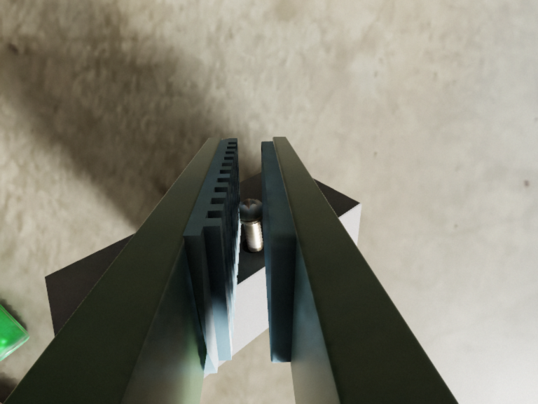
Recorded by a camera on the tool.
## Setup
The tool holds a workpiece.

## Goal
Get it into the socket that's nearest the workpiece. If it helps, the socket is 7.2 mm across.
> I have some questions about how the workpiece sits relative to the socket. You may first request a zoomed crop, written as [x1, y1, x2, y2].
[210, 190, 310, 290]
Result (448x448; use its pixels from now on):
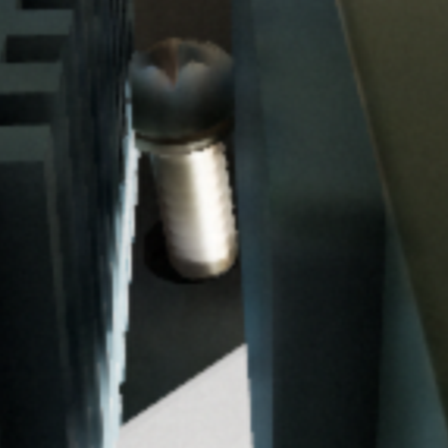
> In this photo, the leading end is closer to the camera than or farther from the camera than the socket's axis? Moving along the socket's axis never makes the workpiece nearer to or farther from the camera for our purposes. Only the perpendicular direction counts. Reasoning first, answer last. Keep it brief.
Leading end at (204,257), socket at (194,244)
Gap along the axis ≈ 0.6 mm
Pushed straight in, it lands at (205,263)
Its miss has a component of 21.3 px closer to the camera
Scale that way ≈ 10.68 px/mm
Offset = 21.3 / 10.68 = 2.0 mm
=> Closer
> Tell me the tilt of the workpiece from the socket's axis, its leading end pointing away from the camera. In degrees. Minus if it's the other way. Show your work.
If it were straight, the workpiece would be seen about 45° from end-on
It's seen about 46° from end-on
Its back end leans 46 - 45 = 1° farther from the camera, so its leading end points closer to the camera
=> -1
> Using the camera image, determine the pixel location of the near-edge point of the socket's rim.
(201,283)
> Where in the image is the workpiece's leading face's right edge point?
(238,250)
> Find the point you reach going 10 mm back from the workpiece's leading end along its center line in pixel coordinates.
(185,140)
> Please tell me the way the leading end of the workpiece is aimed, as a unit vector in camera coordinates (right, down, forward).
[0.09, 0.80, 0.59]
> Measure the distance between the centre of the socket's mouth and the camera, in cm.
9.0 cm
